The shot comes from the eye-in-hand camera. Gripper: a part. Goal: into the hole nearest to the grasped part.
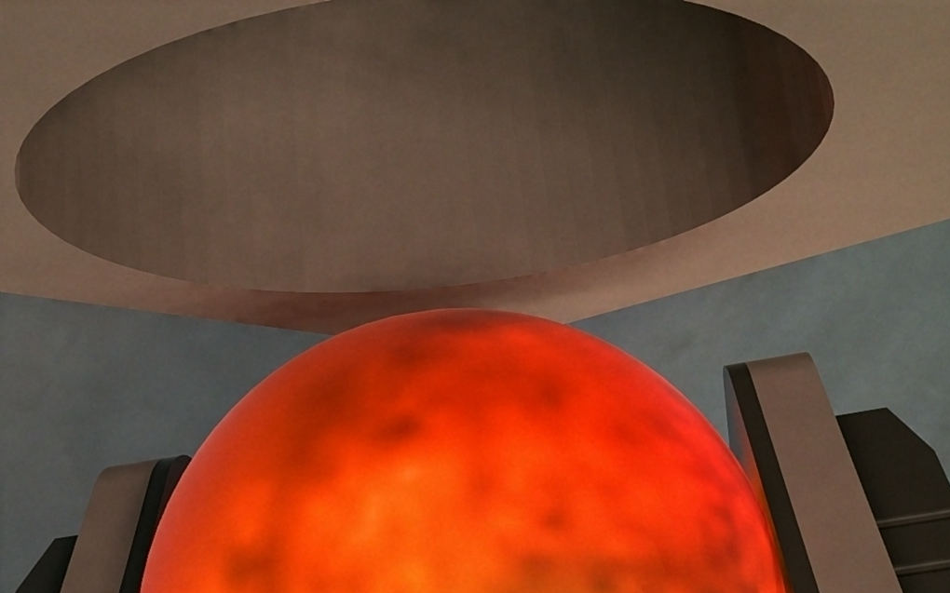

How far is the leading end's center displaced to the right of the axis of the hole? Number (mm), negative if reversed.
-2.0
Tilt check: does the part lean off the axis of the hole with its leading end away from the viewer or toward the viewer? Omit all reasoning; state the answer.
Toward
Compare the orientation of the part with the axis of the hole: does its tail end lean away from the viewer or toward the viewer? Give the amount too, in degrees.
13° away
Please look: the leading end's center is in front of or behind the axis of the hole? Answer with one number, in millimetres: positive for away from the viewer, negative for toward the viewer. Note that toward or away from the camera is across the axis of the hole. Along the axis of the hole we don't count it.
13.9
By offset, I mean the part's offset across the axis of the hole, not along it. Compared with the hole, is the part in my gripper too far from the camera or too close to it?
It's too far from the camera.
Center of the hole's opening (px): (433, 188)
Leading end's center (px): (417, 312)
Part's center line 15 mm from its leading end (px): (446, 506)
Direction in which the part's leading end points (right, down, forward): [-0.15, -0.99, 0.02]
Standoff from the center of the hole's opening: 4.9 mm
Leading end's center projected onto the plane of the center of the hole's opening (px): (411, 251)
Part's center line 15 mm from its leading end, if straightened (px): (435, 510)
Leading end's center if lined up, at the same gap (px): (441, 259)
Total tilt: 13°
